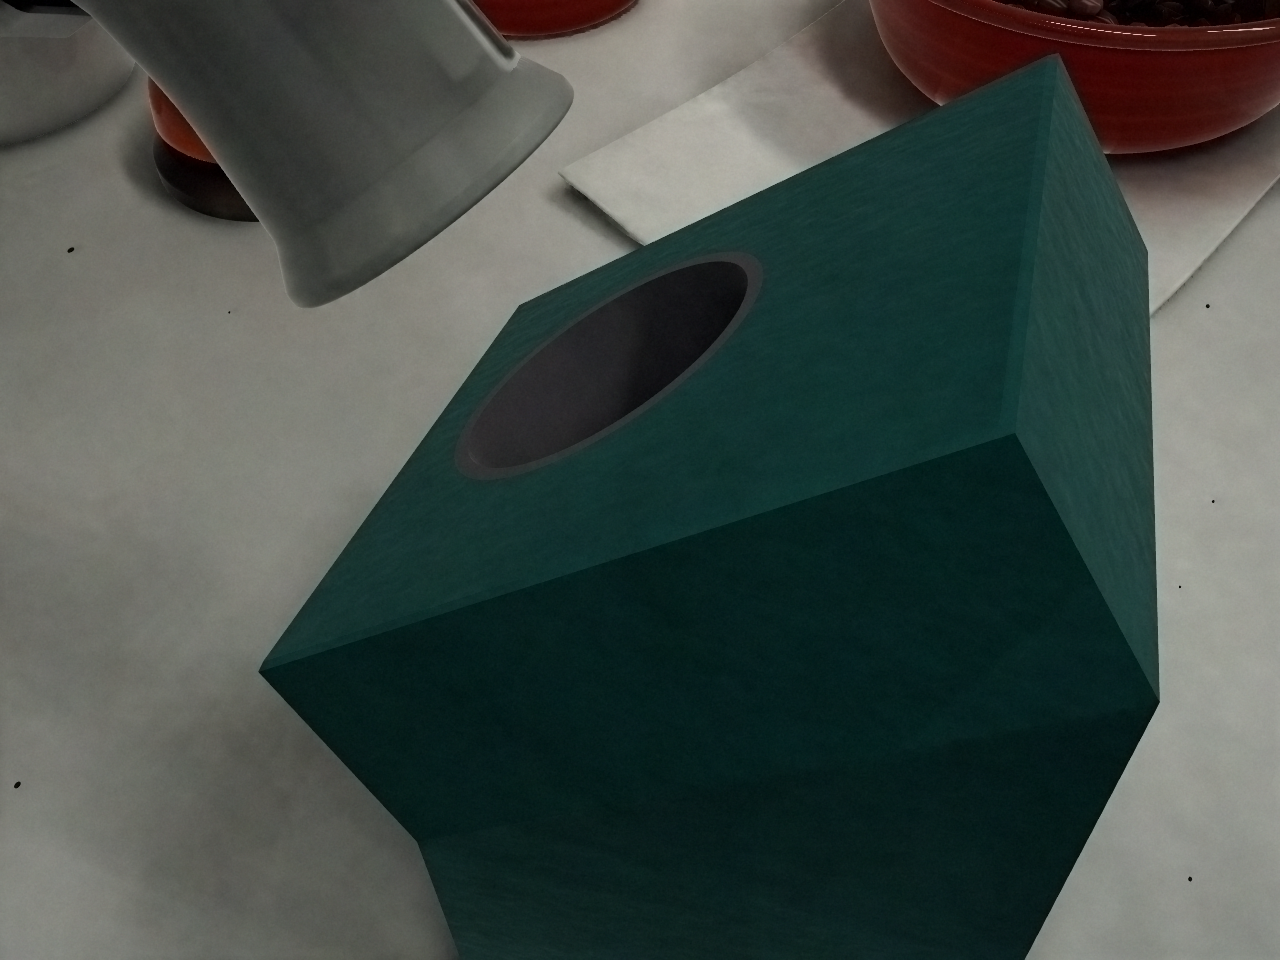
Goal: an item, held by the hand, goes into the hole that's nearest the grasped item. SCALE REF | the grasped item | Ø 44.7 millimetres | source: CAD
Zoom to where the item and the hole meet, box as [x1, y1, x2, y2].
[150, 0, 890, 740]
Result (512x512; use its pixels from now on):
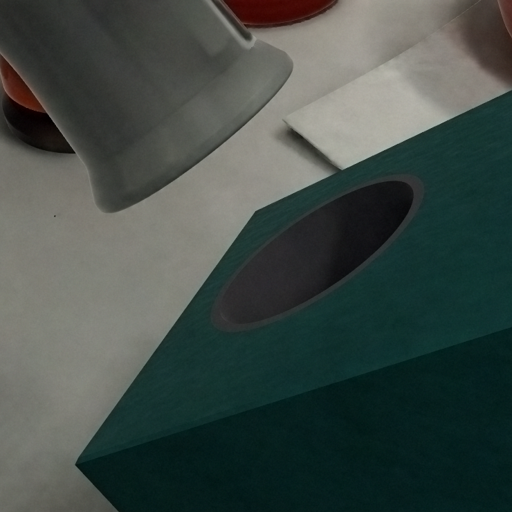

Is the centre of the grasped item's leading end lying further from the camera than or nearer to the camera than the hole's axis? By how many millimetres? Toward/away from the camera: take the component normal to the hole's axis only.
Nearer, 2 mm

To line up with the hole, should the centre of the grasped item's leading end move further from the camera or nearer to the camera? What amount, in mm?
Further, 2 mm

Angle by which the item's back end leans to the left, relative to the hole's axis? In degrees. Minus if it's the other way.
3

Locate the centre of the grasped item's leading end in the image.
(197, 137)

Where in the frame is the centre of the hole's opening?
(314, 249)

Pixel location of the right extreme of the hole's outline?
(407, 183)

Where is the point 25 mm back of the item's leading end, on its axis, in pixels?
(106, 21)

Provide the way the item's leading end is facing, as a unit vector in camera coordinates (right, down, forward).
[0.57, 0.72, 0.40]

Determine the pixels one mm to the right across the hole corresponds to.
5.0

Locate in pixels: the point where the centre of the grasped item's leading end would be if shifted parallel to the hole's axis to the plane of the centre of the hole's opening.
(290, 269)

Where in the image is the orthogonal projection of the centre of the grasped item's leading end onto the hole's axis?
(224, 117)
